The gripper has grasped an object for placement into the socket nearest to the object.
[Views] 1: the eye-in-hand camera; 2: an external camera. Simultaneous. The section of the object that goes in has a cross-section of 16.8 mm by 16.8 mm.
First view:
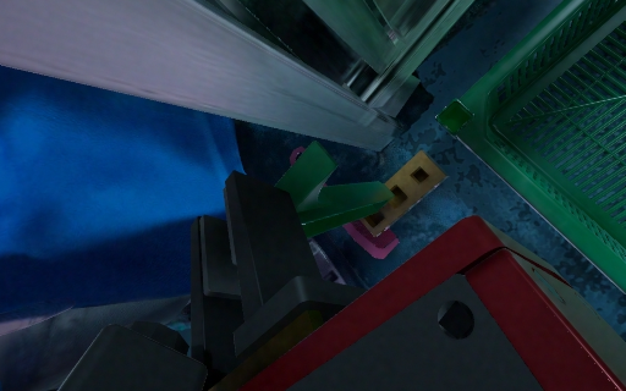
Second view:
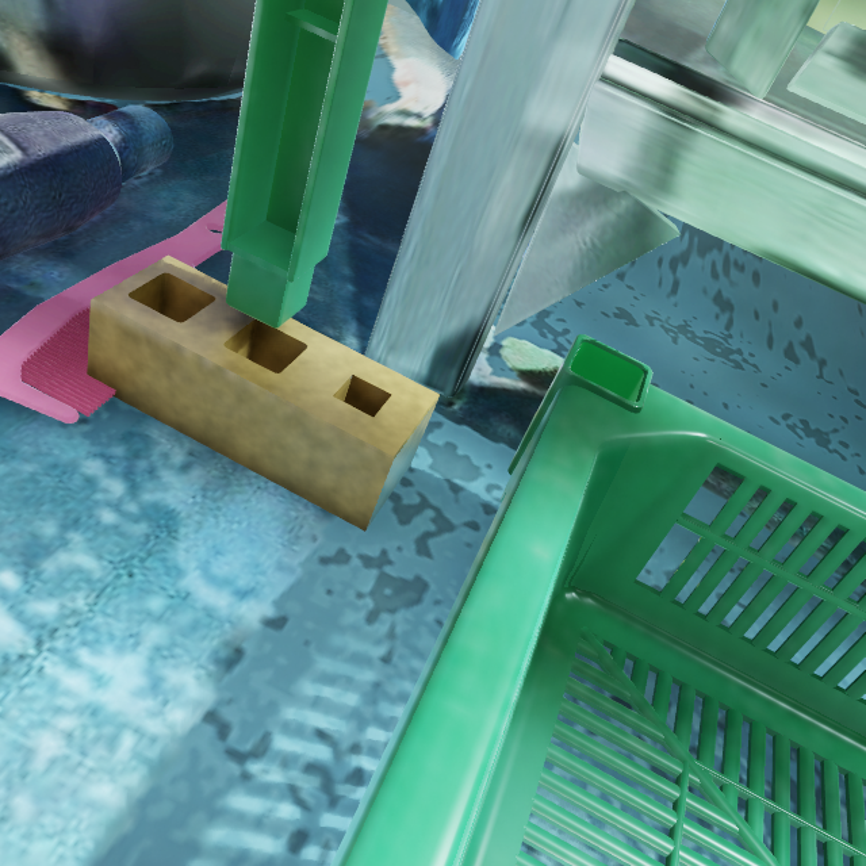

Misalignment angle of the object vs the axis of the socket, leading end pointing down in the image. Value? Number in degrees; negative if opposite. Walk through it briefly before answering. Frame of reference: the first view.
Leading end at (383, 195)
50 mm back along its center line: (366, 199)
If it were straight, that would be at (366, 198)
The difference has a component of 0.9 px down in the image
At about 1.21 px/mm, that's 0.9 / 1.21 = 0.7 mm
Its tail end leans asin(0.7 / 50) = 1° that way, so its leading end points up in the image
Answer: -1

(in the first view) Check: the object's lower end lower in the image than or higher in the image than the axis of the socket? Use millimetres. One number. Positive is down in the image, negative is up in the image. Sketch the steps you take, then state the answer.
Leading end at (383, 195), socket at (395, 196)
Gap along the axis ≈ 5.8 mm
Pushed straight in, it lands at (385, 194)
Its miss has a component of 1.6 px up in the image
Scale that way ≈ 1.03 px/mm
Offset = 1.6 / 1.03 = 1.6 mm
Answer: -1.6

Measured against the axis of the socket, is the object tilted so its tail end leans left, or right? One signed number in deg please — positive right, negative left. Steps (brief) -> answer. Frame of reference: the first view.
Leading end at (383, 195)
50 mm back along its center line: (366, 199)
If it were straight, that would be at (366, 198)
The difference has a component of 0.5 px left
At about 1.17 px/mm, that's 0.5 / 1.17 = 0.4 mm
Its tail end leans asin(0.4 / 50) = 0° that way
Answer: 0

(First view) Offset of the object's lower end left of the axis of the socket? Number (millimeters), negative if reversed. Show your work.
Leading end at (383, 195), socket at (395, 196)
Gap along the axis ≈ 5.8 mm
Pushed straight in, it lands at (385, 194)
Its miss has a component of 10.4 px left
Scale that way ≈ 1.03 px/mm
Offset = 10.4 / 1.03 = 10.1 mm
Answer: 10.1
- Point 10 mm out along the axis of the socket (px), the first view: (392, 197)
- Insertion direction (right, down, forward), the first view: [0.47, -0.05, 0.88]
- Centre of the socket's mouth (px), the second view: (266, 345)
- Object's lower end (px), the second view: (265, 305)
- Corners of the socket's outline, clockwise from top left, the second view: (221, 345), (255, 318), (309, 345), (278, 374)
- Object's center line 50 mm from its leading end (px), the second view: (299, 131)
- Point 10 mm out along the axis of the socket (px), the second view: (273, 315)
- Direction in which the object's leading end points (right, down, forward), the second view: [-0.29, 0.72, 0.63]
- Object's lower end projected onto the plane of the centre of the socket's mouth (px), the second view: (262, 322)

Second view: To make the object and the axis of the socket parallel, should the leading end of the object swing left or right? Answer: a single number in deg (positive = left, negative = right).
1

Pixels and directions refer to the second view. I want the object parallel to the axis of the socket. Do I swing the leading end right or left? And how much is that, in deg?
Left, 1 deg
